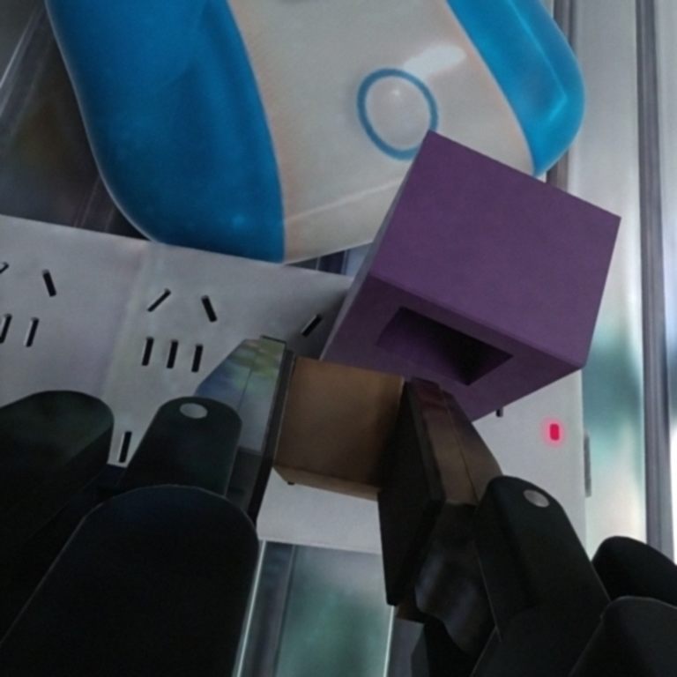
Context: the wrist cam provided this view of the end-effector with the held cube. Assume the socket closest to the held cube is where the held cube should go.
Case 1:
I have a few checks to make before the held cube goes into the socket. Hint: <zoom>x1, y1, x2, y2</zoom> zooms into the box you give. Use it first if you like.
<zoom>170, 210, 570, 610</zoom>
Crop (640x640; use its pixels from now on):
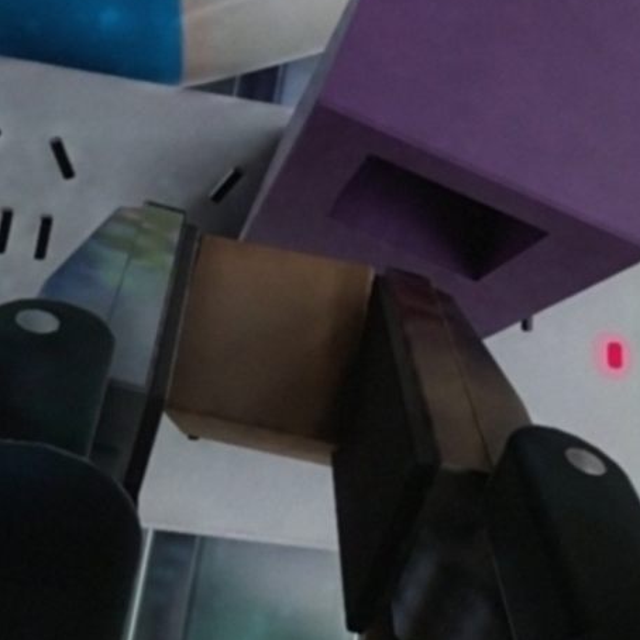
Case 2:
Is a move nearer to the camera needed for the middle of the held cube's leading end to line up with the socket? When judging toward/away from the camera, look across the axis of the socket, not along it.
yes
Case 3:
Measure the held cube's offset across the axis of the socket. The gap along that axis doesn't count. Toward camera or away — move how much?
6 mm toward the camera.
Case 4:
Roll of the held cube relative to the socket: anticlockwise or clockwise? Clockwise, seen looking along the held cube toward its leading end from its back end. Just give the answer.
anticlockwise
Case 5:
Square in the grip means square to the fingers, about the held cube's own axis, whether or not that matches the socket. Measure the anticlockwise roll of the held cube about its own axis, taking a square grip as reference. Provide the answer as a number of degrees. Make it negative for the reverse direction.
14
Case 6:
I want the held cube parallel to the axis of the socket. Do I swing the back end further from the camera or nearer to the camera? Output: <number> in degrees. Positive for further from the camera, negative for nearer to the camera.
-1
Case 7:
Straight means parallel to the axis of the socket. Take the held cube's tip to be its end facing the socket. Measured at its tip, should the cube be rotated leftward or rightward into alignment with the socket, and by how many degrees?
Rightward, 9°
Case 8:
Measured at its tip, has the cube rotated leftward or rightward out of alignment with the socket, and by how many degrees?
Leftward, 9°
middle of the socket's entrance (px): [427, 223]
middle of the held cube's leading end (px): [289, 275]
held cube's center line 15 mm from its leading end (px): [261, 399]
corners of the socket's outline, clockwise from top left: [369, 153], [551, 233], [475, 282], [323, 215]
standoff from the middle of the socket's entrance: 10 mm
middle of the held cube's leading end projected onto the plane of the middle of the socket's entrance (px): [318, 204]
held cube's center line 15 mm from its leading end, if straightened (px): [243, 393]
